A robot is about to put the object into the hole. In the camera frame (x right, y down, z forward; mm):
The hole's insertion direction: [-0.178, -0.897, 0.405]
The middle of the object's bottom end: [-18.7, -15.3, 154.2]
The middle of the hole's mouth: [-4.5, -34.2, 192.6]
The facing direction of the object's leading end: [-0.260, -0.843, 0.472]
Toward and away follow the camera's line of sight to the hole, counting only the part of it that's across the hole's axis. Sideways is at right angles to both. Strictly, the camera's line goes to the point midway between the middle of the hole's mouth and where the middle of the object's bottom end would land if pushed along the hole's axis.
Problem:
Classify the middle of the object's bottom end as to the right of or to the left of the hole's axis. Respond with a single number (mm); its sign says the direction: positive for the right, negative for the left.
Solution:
-19
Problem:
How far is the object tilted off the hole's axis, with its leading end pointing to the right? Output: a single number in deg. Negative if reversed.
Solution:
-5
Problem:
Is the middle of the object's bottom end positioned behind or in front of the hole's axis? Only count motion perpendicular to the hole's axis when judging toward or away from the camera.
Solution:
In front
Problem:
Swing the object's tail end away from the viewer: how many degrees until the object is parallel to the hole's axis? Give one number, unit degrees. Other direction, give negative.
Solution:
5
